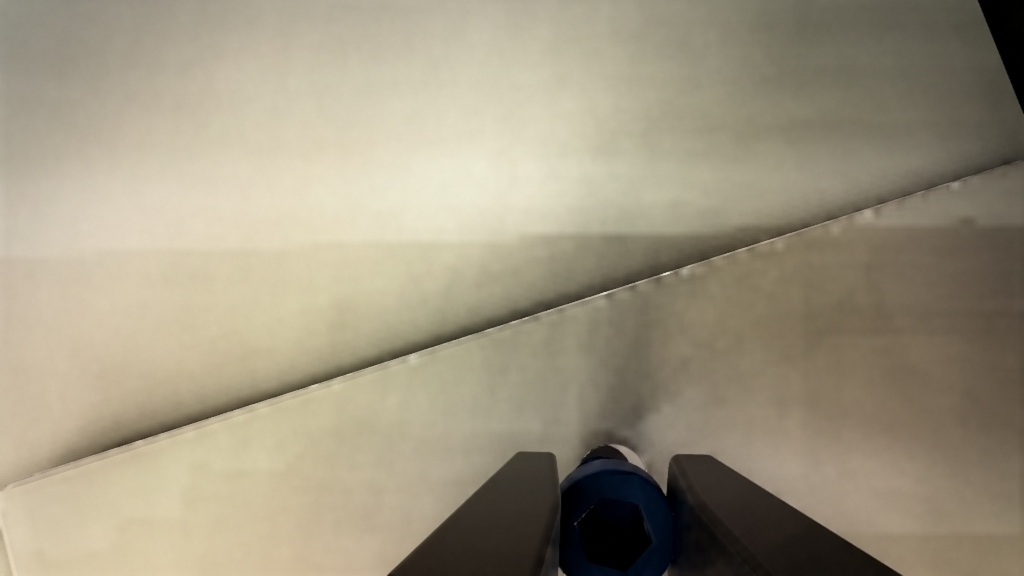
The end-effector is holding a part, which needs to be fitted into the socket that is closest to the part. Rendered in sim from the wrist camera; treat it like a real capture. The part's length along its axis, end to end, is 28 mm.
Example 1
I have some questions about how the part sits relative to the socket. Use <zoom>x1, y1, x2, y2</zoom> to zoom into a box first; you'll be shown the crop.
<zoom>500, 406, 670, 576</zoom>
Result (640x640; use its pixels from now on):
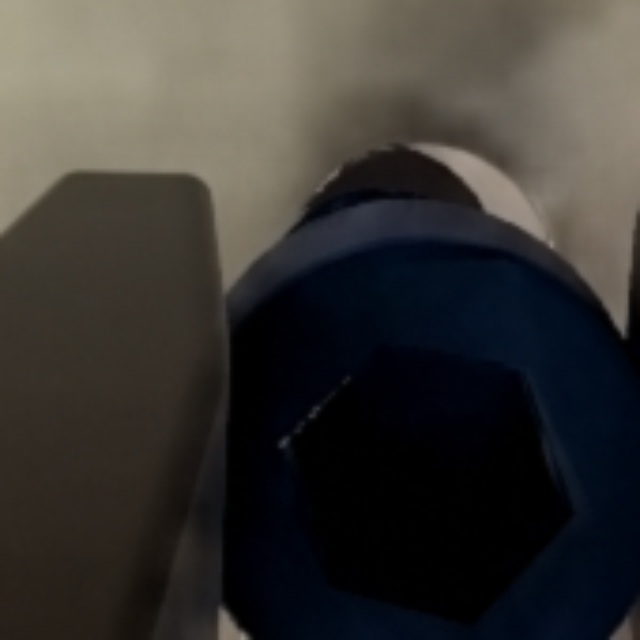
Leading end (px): (379, 309)
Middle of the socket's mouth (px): (421, 280)
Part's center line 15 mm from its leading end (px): (401, 389)
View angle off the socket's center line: 7°
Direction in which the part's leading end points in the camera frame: [0.04, 0.03, 1.00]
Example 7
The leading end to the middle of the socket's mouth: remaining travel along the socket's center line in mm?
Hard to tell from nearly end-on: about 0 to 8 mm. A side view would help.
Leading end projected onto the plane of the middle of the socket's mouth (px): (374, 307)
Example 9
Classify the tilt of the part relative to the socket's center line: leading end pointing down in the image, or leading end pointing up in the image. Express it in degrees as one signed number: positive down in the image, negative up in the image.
-6
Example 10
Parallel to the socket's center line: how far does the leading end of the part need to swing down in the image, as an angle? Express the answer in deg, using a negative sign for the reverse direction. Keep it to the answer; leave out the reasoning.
6
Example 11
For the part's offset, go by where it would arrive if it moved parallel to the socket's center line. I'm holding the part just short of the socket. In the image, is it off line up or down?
down
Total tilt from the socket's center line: 7°
